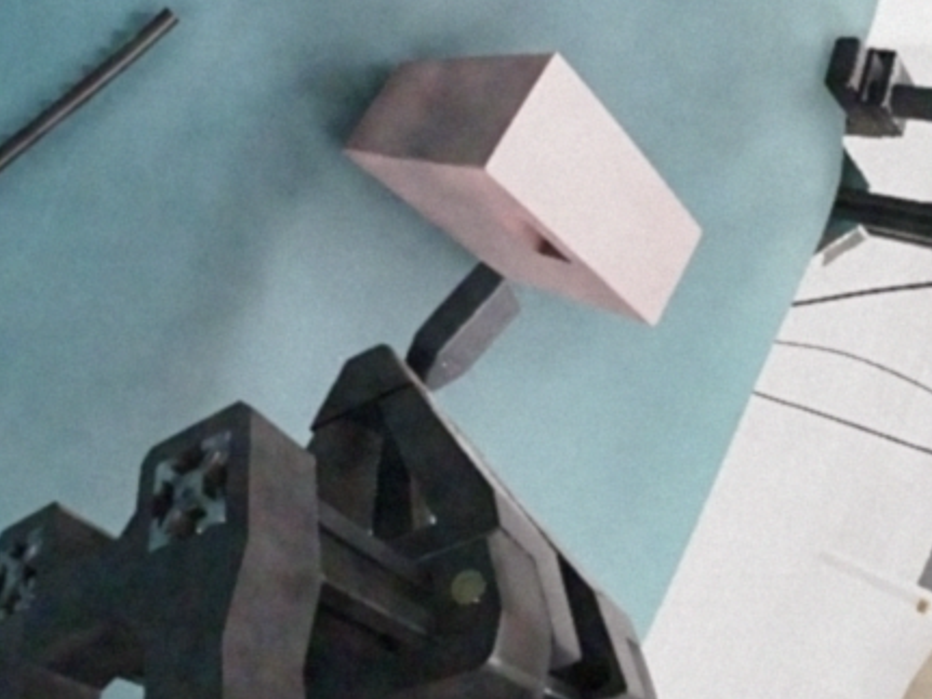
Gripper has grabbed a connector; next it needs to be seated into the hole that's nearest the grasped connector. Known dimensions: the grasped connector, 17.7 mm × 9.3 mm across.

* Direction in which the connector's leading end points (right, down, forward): [0.66, -0.74, 0.14]
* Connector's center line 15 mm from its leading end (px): [461, 330]

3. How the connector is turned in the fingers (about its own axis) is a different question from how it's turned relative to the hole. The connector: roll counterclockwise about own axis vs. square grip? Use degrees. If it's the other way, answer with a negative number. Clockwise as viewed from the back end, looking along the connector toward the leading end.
-18.1
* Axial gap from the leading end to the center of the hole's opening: 14.2 mm
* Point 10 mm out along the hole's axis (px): [511, 271]
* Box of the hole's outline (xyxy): [485, 209, 574, 264]

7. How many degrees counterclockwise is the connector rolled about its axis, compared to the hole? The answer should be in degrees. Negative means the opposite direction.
-21.9

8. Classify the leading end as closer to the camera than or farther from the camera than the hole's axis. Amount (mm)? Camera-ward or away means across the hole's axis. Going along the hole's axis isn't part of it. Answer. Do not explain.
3.1 mm closer
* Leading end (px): [503, 284]
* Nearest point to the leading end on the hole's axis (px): [503, 286]
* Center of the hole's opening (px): [531, 237]
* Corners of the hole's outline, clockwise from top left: [485, 209], [523, 217], [574, 264], [537, 254]
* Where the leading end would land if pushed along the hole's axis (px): [532, 234]
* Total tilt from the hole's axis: 12.9°
